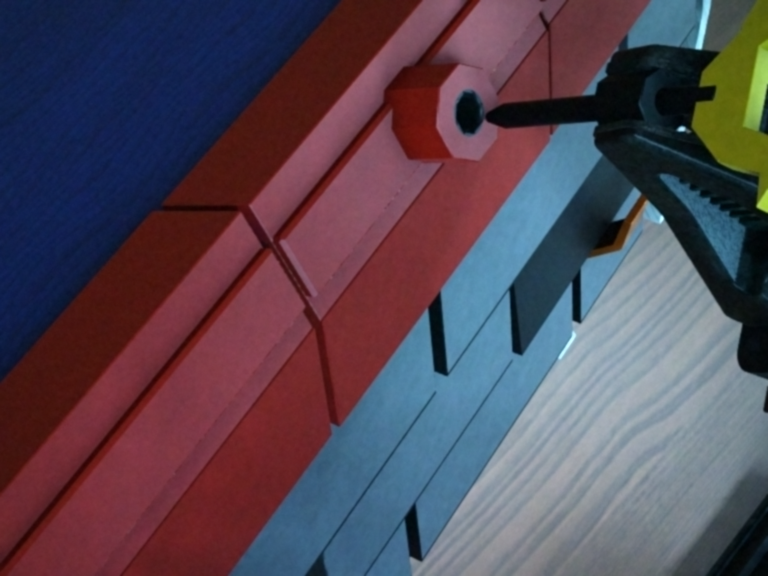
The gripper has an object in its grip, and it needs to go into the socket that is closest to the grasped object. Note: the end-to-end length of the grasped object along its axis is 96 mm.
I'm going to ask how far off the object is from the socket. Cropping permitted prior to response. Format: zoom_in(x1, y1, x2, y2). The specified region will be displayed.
zoom_in(430, 20, 610, 200)
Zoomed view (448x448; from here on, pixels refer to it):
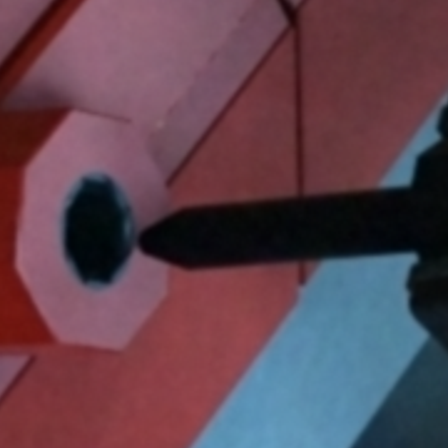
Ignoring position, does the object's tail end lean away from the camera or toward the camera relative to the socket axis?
Toward
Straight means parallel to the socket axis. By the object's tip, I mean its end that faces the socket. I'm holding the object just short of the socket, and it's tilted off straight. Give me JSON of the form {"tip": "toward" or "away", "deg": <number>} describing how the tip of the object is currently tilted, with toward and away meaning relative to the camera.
{"tip": "away", "deg": 8}
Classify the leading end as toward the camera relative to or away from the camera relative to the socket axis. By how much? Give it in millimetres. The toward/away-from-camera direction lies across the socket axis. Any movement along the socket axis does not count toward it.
Away, 4.3 mm
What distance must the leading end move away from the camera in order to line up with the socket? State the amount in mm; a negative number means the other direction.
-4.3
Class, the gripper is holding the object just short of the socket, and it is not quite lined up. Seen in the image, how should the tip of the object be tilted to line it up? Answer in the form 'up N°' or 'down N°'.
up 2°
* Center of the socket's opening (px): x=97, y=231
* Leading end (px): x=145, y=242
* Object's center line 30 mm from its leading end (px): x=377, y=222
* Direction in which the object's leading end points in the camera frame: [-0.64, -0.01, 0.77]
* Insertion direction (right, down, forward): [-0.74, -0.03, 0.67]
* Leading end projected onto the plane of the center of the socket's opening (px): x=126, y=243
